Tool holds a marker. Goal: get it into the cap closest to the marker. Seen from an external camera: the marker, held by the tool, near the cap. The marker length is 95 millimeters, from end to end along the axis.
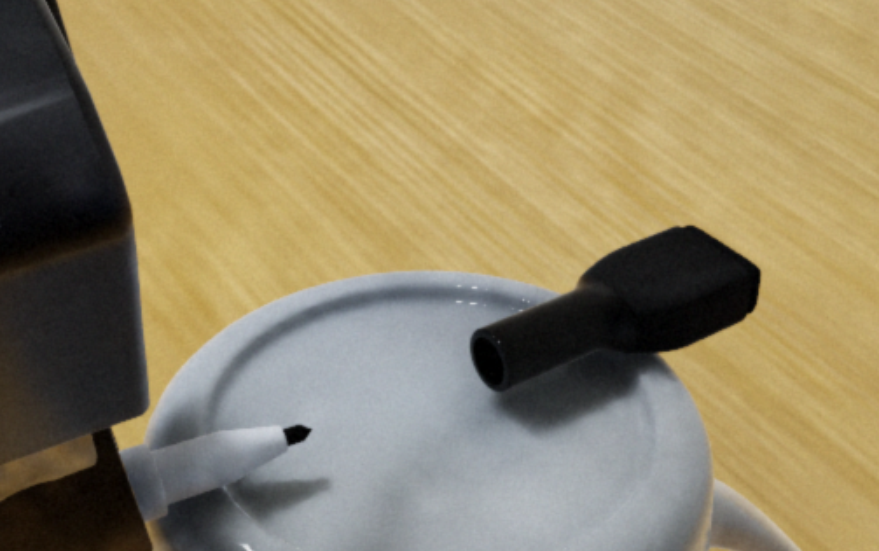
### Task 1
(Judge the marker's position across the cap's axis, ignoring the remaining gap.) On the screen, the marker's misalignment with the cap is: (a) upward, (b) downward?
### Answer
(a) upward
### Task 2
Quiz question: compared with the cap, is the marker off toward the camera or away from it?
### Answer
Away from it
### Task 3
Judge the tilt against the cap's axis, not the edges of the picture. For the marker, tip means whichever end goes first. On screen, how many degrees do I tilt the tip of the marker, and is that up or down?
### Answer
5°, up
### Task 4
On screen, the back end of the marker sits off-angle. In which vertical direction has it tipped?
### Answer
Up
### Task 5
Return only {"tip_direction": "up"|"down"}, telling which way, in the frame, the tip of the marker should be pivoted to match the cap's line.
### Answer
{"tip_direction": "up"}
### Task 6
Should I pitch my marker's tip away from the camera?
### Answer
Yes.
